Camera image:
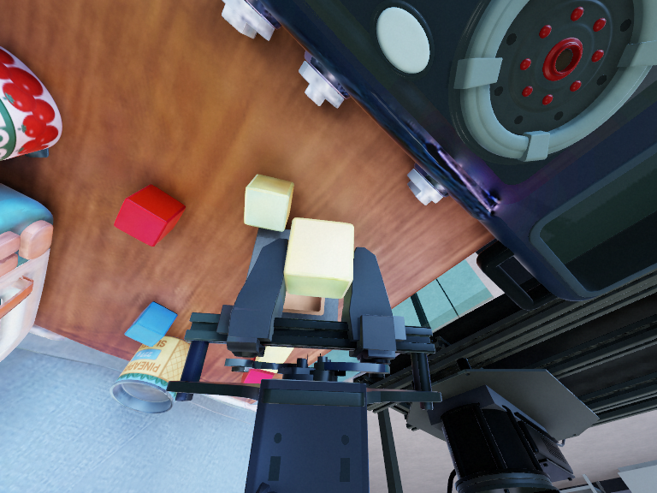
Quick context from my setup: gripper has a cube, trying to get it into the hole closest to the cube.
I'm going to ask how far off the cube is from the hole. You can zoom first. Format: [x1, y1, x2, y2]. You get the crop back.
[260, 200, 400, 340]
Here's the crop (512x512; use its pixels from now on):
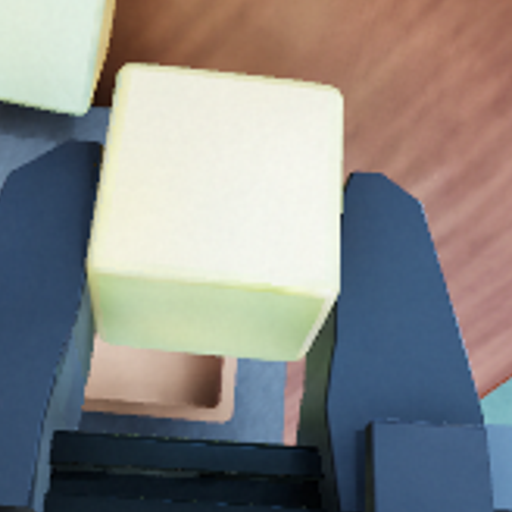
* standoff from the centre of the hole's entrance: 38.3 mm
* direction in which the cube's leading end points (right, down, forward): [-0.09, 0.47, 0.88]
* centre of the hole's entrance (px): [140, 315]
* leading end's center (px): [209, 260]
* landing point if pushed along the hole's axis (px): [198, 341]
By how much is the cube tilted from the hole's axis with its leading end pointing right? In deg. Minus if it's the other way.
+0.1
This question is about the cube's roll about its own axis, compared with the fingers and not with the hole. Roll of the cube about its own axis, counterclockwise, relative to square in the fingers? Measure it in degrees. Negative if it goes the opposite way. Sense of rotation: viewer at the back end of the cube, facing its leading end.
-1.5
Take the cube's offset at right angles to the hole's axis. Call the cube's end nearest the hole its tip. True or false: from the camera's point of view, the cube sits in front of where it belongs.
True
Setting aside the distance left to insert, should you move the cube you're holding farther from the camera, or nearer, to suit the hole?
Farther
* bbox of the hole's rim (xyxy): [37, 228, 232, 409]
